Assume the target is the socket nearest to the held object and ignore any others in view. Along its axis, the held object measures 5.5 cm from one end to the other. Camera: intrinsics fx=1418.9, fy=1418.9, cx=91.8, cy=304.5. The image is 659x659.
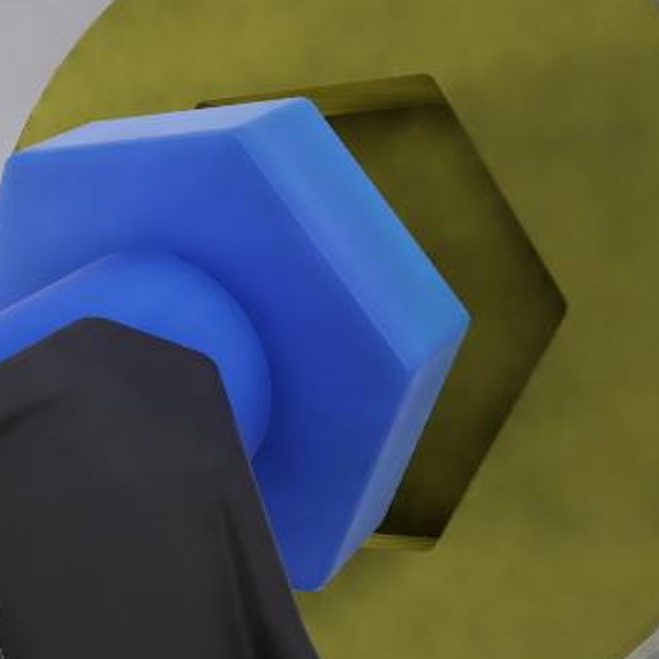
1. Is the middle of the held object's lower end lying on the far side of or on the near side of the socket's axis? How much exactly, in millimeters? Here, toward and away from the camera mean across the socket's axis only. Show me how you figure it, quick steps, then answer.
Leading end at [233, 320], socket at [307, 313]
Gap along the axis ≈ 12.0 mm
Pushed straight in, it lands at [289, 326]
Its miss has a component of 15.6 px to the far side
Scale that way ≈ 8.53 px/mm
Offset = 15.6 / 8.53 = 1.8 mm
So: 1.8 mm to the far side

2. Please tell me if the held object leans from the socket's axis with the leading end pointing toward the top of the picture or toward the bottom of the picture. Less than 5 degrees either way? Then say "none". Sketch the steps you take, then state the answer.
Leading end at [233, 320]
10 mm back along its center line: [183, 354]
If it were straight, that would be at [180, 314]
The difference has a component of 39.6 px toward the bottom of the picture
At about 10.71 px/mm, that's 39.6 / 10.71 = 3.7 mm
Its back end leans asin(3.7 / 10) = 22° that way, so its leading end points toward the top of the picture
So: up

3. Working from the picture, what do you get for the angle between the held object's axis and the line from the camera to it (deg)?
35

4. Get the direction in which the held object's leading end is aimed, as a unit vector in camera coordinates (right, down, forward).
[0.55, -0.31, 0.77]

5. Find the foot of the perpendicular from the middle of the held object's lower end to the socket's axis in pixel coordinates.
[251, 306]
